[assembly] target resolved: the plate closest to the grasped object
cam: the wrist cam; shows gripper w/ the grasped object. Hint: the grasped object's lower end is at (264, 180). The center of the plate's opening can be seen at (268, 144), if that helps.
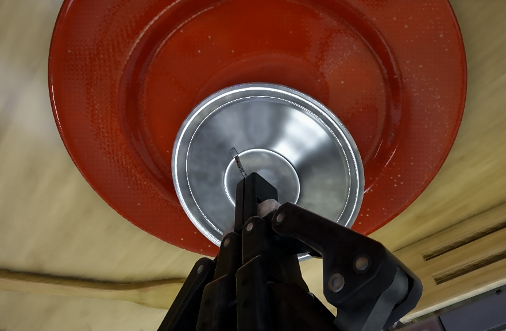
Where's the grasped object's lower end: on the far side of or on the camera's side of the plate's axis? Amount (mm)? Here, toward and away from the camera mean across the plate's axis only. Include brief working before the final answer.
Leading end at (264, 180), plate at (268, 144)
Gap along the axis ≈ 20.8 mm
Pushed straight in, it lands at (264, 160)
Its miss has a component of 15.6 px away from the camera
Scale that way ≈ 1.22 px/mm
Offset = 15.6 / 1.22 = 12.8 mm
So: far side, 12.8 mm

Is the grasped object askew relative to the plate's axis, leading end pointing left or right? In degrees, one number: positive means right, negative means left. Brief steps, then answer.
Leading end at (264, 180)
10 mm back along its center line: (261, 186)
If it were straight, that would be at (265, 190)
The difference has a component of 3.9 px left
At about 1.66 px/mm, that's 3.9 / 1.66 = 2.3 mm
Its tail end leans asin(2.3 / 10) = 13° that way, so its leading end points right
So: 13

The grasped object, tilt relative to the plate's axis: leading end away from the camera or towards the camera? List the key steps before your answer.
Leading end at (264, 180)
10 mm back along its center line: (261, 186)
If it were straight, that would be at (265, 190)
The difference has a component of 3.4 px towards the camera
At about 1.24 px/mm, that's 3.4 / 1.24 = 2.7 mm
Its tail end leans asin(2.7 / 10) = 16° that way, so its leading end points away from the camera
So: away
